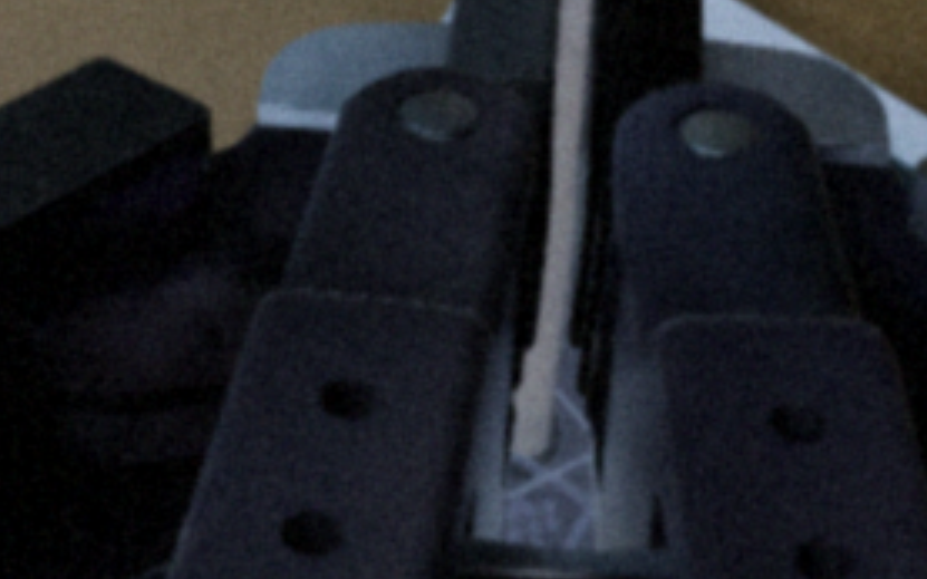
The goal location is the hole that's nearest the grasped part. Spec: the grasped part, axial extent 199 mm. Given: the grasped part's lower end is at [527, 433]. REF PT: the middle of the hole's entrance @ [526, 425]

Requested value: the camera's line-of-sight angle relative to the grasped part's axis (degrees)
16.9°
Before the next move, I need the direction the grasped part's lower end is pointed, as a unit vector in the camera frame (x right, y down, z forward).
[-0.04, 0.48, 0.88]
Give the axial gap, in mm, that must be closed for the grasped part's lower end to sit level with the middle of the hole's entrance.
Hard to tell from nearly end-on: probably 0 to 5 mm. A side view would settle it.
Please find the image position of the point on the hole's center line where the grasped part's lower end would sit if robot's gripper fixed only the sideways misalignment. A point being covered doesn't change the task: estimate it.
[527, 424]
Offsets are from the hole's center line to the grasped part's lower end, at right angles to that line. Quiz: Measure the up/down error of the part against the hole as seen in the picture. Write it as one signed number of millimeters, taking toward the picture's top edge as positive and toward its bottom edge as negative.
-1.0 mm
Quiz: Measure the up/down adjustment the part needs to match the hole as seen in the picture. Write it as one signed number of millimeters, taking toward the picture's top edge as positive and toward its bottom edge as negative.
+1.0 mm
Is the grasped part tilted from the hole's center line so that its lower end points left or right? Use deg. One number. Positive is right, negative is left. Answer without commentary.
0.0
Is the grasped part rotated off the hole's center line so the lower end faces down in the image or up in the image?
Down
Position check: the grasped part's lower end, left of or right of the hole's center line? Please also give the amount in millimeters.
0.0 mm
